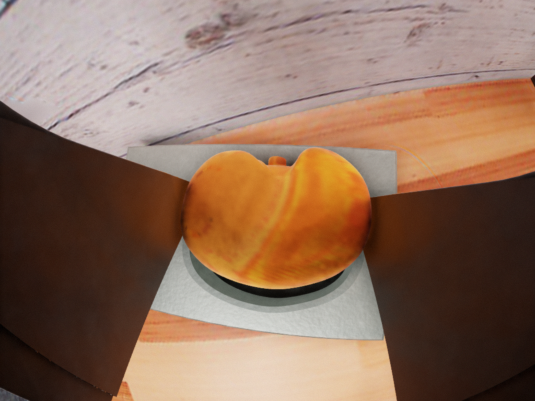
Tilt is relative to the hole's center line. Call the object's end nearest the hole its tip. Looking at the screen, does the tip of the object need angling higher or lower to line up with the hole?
Higher
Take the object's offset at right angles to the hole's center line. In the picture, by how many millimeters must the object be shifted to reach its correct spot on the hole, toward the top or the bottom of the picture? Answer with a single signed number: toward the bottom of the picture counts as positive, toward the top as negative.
+7.7 mm
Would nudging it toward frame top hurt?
Yes
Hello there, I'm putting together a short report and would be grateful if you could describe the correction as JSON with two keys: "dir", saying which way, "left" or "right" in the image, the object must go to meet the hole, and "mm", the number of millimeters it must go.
{"dir": "left", "mm": 4.0}
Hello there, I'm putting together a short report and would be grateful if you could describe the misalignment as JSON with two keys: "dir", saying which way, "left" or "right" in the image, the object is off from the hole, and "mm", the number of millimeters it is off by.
{"dir": "right", "mm": 4.0}
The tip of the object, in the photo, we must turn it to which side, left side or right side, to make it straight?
right
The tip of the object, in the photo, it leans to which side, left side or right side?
left
